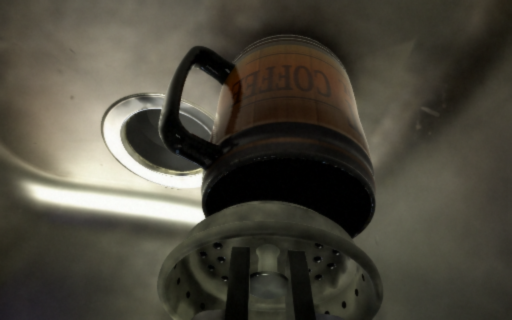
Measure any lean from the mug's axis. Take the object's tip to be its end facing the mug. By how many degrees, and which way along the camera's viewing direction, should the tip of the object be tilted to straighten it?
10° toward the camera

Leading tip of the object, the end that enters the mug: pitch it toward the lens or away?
Toward the lens

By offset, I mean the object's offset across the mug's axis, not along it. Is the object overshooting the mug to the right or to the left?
left

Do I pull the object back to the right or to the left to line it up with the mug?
right

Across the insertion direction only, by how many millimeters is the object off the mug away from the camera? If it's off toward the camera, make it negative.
-4.8 mm

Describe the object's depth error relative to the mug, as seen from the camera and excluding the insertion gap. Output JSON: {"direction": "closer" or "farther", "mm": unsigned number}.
{"direction": "closer", "mm": 4.8}

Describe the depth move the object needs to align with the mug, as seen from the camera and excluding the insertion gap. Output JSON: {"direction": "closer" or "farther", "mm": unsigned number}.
{"direction": "farther", "mm": 4.8}
